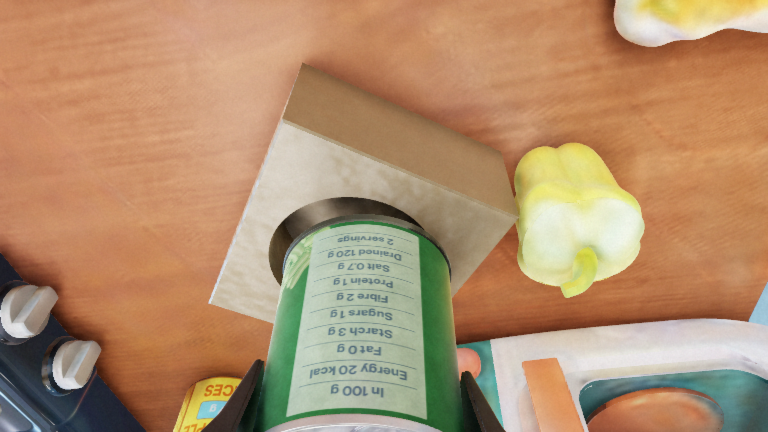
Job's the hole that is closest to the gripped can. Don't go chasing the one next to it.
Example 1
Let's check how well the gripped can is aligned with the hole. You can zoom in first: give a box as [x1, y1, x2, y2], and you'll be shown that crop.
[150, 62, 520, 432]
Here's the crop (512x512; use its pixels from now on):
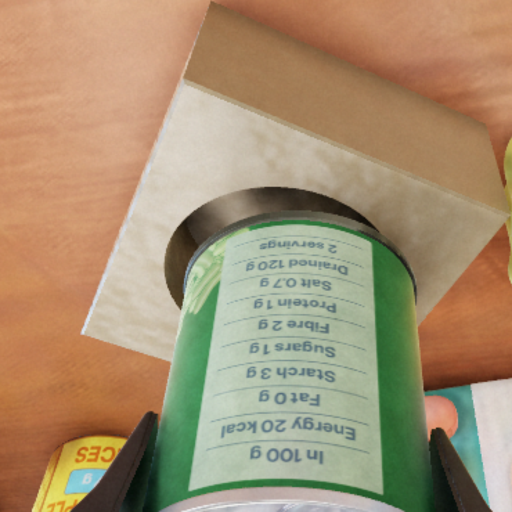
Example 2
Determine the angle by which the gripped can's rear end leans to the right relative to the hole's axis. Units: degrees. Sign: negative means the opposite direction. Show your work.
Leading end at (300, 293)
50 mm back along its center line: (293, 447)
If it were straight, that would be at (290, 438)
The difference has a component of 3.8 px to the right
At about 4.05 px/mm, that's 3.8 / 4.05 = 0.9 mm
Its rear end leans asin(0.9 / 50) = 1° that way, so its leading end points to the left
Answer: 1
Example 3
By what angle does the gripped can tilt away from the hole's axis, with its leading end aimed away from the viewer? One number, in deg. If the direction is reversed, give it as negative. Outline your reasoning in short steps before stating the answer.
Leading end at (300, 293)
50 mm back along its center line: (293, 447)
If it were straight, that would be at (290, 438)
The difference has a component of 9.5 px away from the viewer
At about 2.36 px/mm, that's 9.5 / 2.36 = 4.0 mm
Its rear end leans asin(4.0 / 50) = 5° that way, so its leading end points toward the viewer
Answer: -5
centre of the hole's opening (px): (280, 279)
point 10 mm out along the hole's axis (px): (277, 303)
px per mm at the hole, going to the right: 3.3
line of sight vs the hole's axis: 44°
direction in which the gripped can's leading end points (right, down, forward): [0.01, -0.69, 0.72]
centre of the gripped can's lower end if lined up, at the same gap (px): (278, 291)
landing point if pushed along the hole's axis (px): (301, 280)
